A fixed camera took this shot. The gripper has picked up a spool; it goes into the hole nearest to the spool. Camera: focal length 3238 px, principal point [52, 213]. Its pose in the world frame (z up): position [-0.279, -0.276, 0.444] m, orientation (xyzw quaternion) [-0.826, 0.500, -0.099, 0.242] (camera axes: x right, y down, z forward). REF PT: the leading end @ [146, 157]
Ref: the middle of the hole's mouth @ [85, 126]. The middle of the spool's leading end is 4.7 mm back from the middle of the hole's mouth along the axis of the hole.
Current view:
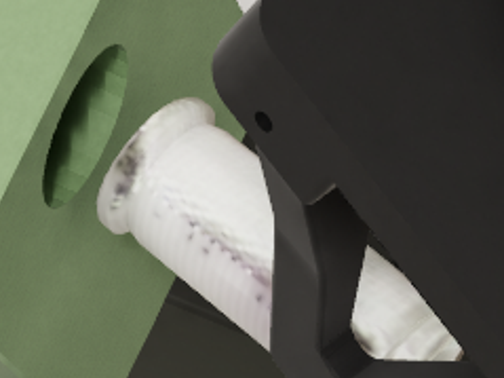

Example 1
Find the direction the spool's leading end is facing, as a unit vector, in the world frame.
[0.24, 0.97, 0.07]
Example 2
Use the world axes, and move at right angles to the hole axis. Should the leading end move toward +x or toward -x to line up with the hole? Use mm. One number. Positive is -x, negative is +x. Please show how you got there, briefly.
Move toward the bottom of the picture ≈ -0.6 mm, along [-0.89, 0.00, -0.45]
Move further from the camera ≈ -15.5 mm, along [0.45, 0.00, -0.89]
x: -0.6 × -0.89 + -15.5 × 0.45 = -6.4 mm
So: +6.4
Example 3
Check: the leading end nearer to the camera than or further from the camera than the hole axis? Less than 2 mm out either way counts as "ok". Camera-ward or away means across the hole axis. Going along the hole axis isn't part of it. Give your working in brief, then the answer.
Leading end at [146, 157], hole at [85, 126]
Gap along the axis ≈ 4.7 mm
Pushed straight in, it lands at [115, 144]
Its miss has a component of 34.2 px further from the camera
Scale that way ≈ 2.21 px/mm
Offset = 34.2 / 2.21 = 15.5 mm
So: further
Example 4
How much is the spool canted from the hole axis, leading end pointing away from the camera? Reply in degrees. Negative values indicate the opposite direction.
+3
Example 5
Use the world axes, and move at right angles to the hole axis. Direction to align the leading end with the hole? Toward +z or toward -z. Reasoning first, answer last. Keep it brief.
Move toward the bottom of the picture ≈ -0.6 mm, along [-0.89, 0.00, -0.45]
Move further from the camera ≈ -15.5 mm, along [0.45, 0.00, -0.89]
z: -0.6 × -0.45 + -15.5 × -0.89 = 14.1 mm
So: +z
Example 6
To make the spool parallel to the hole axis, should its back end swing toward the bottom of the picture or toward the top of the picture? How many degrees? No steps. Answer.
14° up
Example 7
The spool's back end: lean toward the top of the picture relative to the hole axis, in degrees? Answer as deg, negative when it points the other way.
-14
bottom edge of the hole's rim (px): [50, 208]
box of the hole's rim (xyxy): [42, 43, 128, 208]
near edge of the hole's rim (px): [60, 115]
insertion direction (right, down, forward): [-0.87, -0.38, 0.30]
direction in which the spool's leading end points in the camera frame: [-0.73, -0.60, 0.33]
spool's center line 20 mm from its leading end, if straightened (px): [277, 213]
